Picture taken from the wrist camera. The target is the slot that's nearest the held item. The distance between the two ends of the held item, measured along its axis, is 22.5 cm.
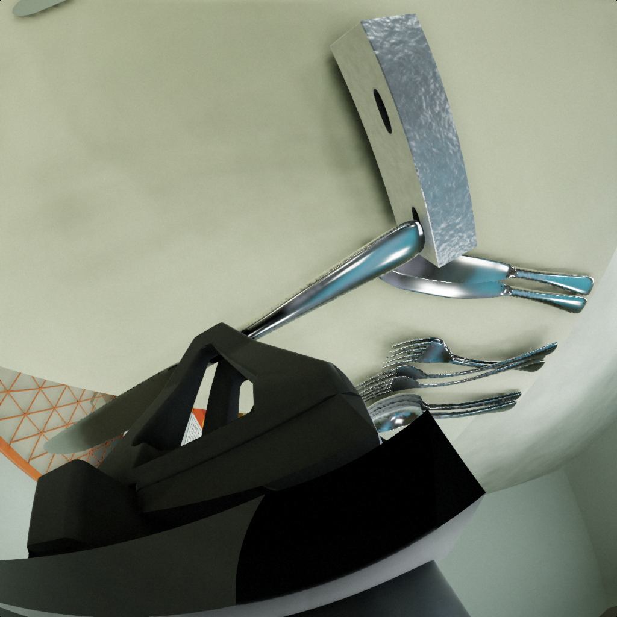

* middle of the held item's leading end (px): (423, 232)
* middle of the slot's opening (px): (418, 226)
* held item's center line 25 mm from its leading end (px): (379, 257)
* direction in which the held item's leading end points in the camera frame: [0.86, -0.50, 0.09]
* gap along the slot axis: 0.0001 m
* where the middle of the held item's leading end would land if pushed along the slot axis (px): (423, 232)
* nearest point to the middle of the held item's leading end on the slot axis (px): (417, 226)
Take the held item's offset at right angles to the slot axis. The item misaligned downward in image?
Yes
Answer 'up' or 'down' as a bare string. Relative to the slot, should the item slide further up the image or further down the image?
up
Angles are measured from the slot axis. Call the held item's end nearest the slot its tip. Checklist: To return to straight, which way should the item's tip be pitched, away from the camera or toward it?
The tip should be pitched 5° toward the camera.
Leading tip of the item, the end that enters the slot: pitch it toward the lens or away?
Toward the lens
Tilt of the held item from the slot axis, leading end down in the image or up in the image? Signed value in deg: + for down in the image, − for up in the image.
-2
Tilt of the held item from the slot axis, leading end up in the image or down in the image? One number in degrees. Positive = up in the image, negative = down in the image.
2
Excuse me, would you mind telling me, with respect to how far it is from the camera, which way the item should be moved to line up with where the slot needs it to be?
Farther from the camera
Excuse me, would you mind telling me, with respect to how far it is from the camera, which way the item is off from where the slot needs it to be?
Too near the camera
